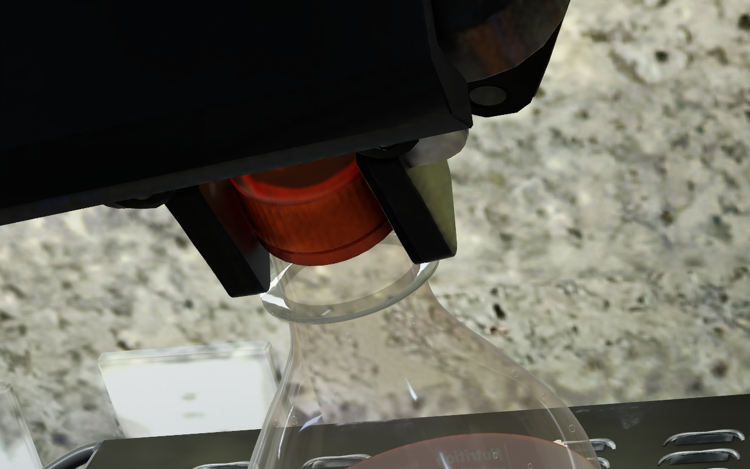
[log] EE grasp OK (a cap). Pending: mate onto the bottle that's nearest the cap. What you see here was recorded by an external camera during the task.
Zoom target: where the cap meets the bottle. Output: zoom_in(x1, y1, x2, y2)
zoom_in(170, 80, 490, 400)
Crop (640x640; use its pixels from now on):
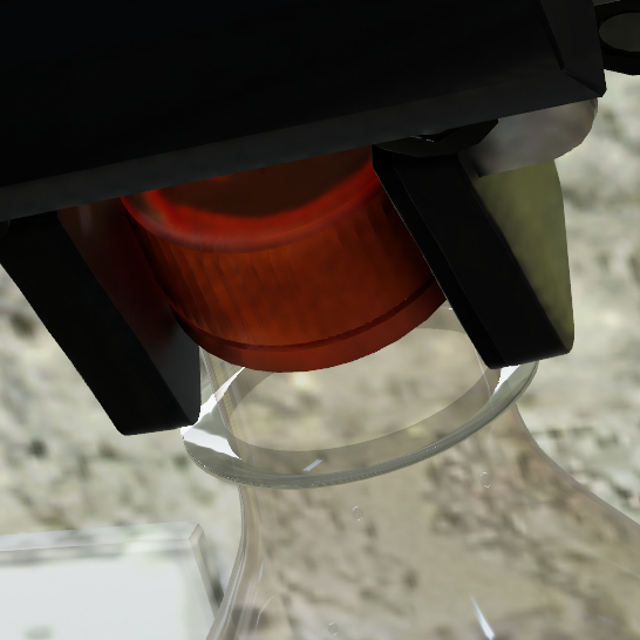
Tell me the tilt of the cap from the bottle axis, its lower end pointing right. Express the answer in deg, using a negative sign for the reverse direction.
6
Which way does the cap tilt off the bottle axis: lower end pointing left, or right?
right
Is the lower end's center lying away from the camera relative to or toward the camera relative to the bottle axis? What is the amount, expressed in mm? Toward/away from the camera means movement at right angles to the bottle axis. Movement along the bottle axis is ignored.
0.4 mm away
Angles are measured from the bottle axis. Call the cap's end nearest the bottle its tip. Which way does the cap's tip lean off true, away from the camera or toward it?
Away
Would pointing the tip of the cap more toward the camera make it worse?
No
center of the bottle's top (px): [356, 376]
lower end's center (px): [323, 239]
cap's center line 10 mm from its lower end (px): [289, 166]
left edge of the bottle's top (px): [178, 430]
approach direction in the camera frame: [0.25, 0.86, 0.43]
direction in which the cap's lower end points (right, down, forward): [0.28, 0.61, 0.74]
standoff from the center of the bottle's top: 13.6 mm
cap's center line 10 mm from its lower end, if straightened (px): [293, 138]
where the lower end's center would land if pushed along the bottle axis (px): [363, 372]
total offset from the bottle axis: 0.8 mm
